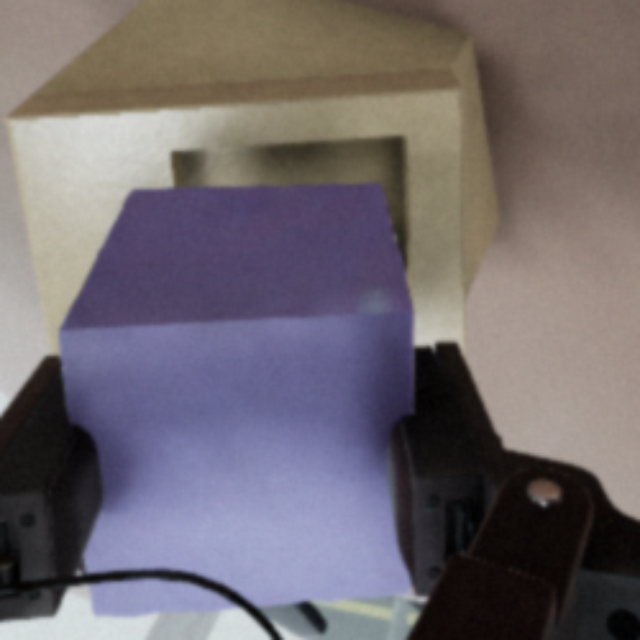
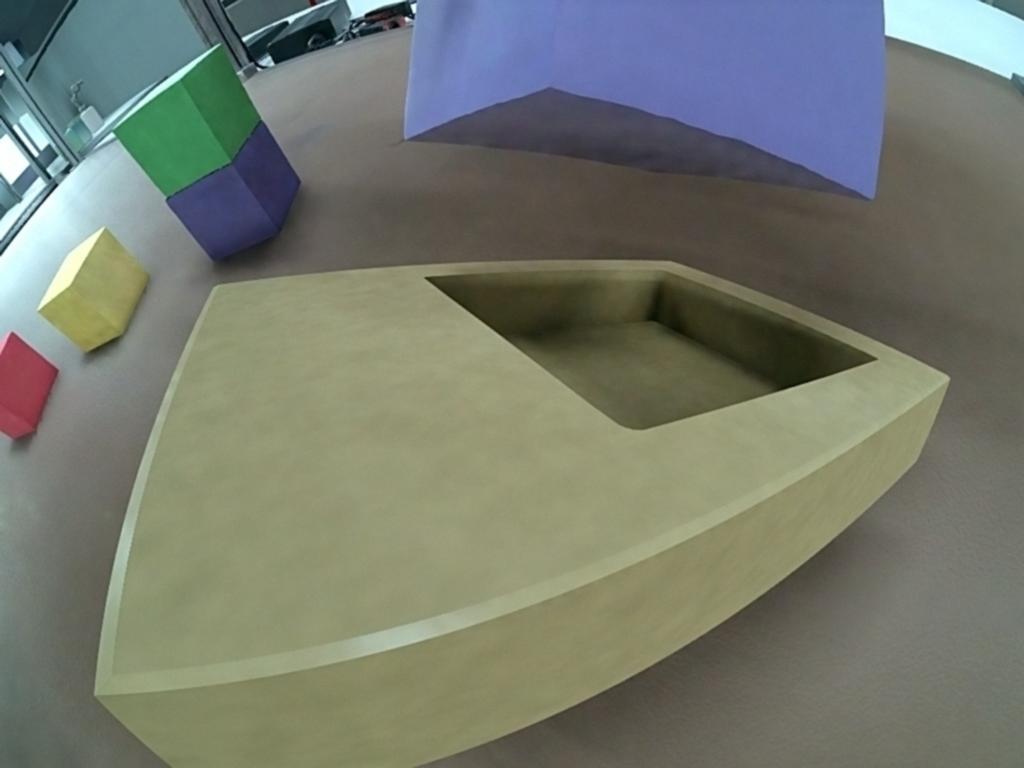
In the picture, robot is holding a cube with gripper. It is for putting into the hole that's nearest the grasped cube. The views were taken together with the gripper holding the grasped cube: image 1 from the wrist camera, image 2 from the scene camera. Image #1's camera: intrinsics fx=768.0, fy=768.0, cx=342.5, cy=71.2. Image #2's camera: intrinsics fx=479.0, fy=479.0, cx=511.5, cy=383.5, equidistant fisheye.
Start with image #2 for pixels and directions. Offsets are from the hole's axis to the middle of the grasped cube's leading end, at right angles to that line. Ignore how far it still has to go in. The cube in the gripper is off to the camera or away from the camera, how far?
To the camera, 3.5 mm.
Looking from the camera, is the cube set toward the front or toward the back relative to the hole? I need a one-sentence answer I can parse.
It is set toward the front.
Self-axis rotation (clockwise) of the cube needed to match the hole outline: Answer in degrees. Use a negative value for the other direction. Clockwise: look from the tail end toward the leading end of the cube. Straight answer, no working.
-3
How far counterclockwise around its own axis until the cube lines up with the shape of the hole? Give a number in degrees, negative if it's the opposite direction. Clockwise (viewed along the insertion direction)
3
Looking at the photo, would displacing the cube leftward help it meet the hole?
No
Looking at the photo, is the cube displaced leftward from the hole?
Yes
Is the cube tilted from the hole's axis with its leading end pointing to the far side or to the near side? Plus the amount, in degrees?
Near side, 2°
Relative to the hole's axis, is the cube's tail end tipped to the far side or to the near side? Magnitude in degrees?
Far side, 2°
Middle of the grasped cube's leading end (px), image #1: (260, 291)
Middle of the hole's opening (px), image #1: (296, 245)
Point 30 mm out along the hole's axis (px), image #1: (293, 307)
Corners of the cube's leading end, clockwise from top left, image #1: (129, 187), (382, 180), (379, 386), (146, 396)
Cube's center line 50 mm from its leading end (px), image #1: (248, 434)
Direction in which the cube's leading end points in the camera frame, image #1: [-0.06, -0.25, 0.97]
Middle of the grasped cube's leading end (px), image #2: (627, 152)
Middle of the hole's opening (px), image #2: (654, 310)
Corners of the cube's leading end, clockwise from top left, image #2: (401, 142), (545, 90), (876, 204), (653, 173)
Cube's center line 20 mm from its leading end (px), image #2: (637, 36)
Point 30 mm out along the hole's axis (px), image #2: (677, 139)
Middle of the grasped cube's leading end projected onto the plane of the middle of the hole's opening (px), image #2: (609, 308)
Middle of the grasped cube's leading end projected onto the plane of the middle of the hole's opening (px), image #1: (267, 239)
